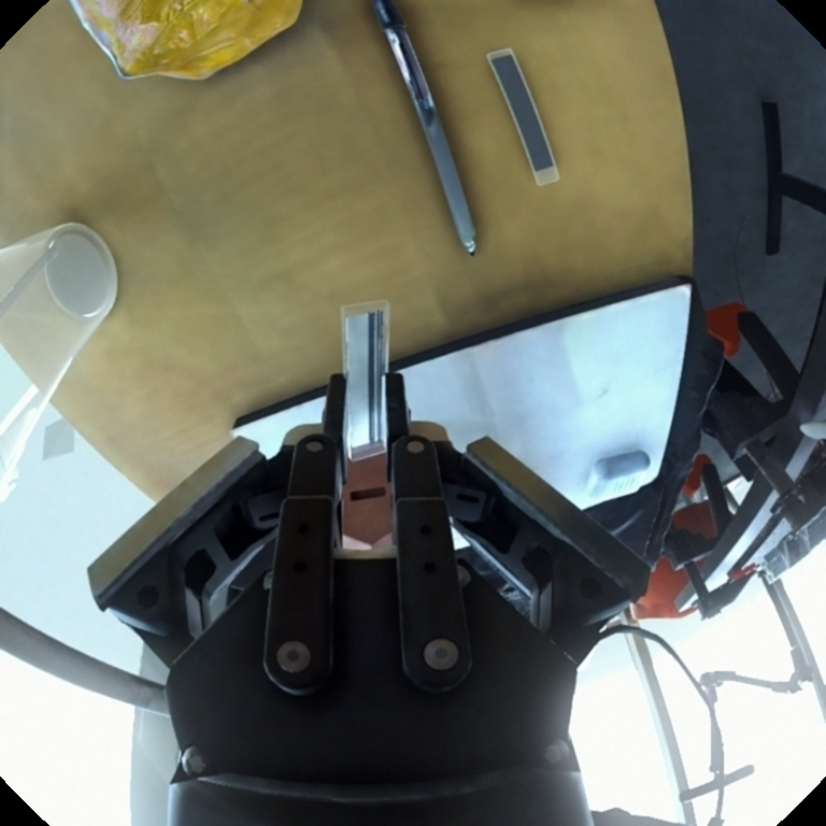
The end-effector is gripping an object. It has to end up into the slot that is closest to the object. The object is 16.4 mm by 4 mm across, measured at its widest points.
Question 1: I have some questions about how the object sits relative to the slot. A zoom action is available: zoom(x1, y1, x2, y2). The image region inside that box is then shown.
zoom(250, 280, 530, 560)
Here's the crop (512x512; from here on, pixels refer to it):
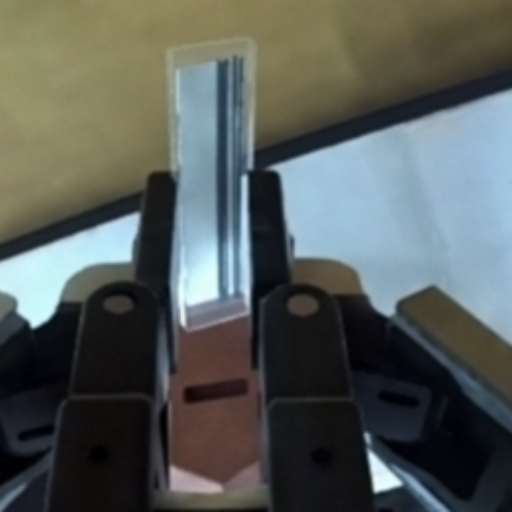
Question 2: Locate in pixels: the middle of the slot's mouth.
(215, 391)
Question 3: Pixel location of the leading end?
(216, 318)
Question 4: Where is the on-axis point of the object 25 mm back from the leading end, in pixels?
(213, 232)
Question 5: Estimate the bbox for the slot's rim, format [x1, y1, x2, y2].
[183, 377, 249, 404]
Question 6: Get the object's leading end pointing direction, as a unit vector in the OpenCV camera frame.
[-0.06, 0.80, 0.60]
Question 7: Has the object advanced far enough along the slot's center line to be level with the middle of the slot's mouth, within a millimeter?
no
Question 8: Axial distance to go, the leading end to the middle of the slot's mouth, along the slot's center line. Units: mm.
33.3 mm
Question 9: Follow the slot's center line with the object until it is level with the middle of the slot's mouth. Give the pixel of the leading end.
(243, 399)
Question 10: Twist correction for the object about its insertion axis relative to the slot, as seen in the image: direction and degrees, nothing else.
clockwise 21.4°
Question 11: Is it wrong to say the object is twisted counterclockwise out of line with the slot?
No
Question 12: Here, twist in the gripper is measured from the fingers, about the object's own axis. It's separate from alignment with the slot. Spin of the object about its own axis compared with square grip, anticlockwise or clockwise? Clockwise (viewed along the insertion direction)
anticlockwise
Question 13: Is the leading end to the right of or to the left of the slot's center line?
right
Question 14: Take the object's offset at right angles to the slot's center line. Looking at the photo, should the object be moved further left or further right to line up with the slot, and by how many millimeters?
Further left, 6.4 mm
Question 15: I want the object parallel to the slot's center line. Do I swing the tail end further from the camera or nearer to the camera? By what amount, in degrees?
nearer, 1.0°
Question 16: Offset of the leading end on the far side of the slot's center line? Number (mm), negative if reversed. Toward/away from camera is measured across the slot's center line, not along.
-6.0
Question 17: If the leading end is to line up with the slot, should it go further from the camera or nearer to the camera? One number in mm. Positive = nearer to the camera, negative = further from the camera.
-6.0
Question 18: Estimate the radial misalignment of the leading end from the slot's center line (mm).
8.7 mm
